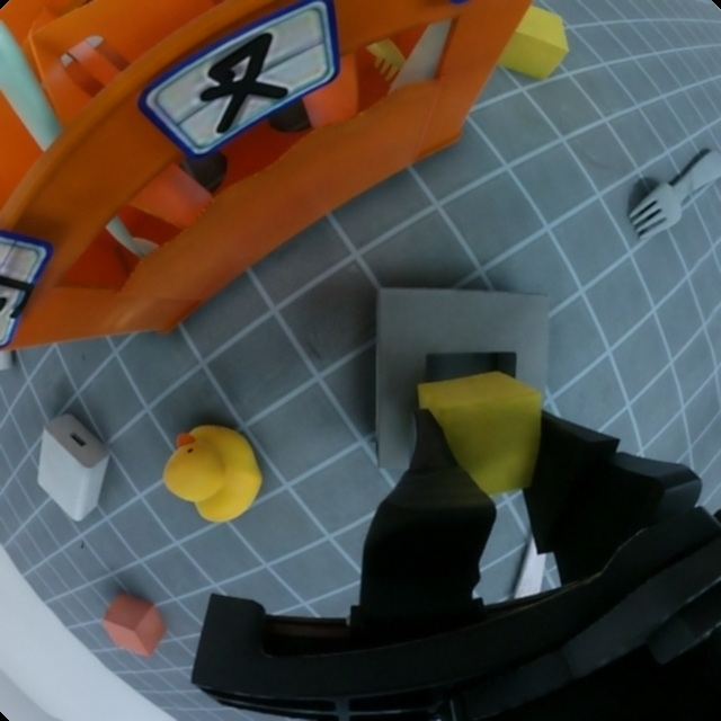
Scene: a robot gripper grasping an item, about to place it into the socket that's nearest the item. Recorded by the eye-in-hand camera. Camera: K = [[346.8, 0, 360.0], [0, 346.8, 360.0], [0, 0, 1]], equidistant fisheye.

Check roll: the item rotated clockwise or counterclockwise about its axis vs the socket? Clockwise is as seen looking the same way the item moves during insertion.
Counterclockwise

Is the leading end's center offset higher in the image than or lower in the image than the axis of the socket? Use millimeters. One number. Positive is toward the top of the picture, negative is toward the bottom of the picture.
-7

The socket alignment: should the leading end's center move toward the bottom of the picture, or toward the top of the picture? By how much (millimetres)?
7 mm up

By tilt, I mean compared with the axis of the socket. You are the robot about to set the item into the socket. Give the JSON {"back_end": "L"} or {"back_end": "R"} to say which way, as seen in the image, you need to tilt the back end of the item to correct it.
{"back_end": "L"}

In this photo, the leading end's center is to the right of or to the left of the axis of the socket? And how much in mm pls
5 mm left
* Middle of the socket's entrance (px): (470, 400)
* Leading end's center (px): (461, 418)
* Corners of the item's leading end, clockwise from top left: (416, 381), (498, 370), (499, 451), (423, 464)
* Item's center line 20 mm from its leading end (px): (477, 435)
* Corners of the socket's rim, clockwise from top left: (425, 351), (517, 351), (509, 443), (422, 448)
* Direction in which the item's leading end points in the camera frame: [-0.01, -0.14, 0.99]
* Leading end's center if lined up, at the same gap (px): (472, 401)
